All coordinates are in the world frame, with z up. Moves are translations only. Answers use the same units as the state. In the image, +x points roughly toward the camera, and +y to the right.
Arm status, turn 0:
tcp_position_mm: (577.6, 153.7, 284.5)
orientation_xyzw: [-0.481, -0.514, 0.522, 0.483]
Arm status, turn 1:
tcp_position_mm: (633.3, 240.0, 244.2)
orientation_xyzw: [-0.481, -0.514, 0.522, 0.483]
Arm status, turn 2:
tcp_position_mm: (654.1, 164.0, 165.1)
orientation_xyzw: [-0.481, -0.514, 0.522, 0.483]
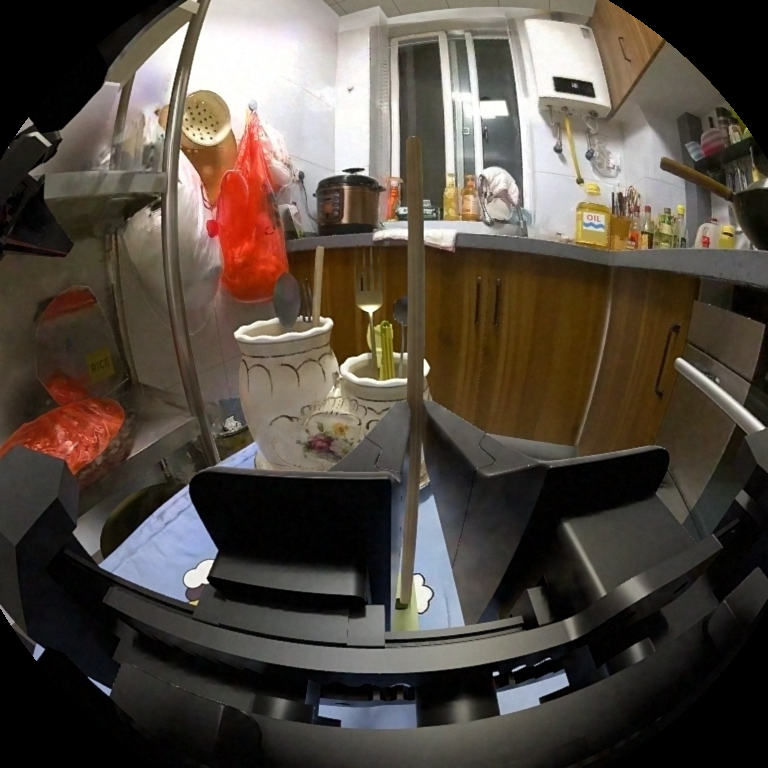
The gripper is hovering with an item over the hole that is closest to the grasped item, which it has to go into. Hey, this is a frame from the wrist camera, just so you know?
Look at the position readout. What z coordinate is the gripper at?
165.1 mm
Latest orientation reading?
[-0.481, -0.514, 0.522, 0.483]
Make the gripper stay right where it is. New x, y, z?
(654.1, 164.0, 165.1)
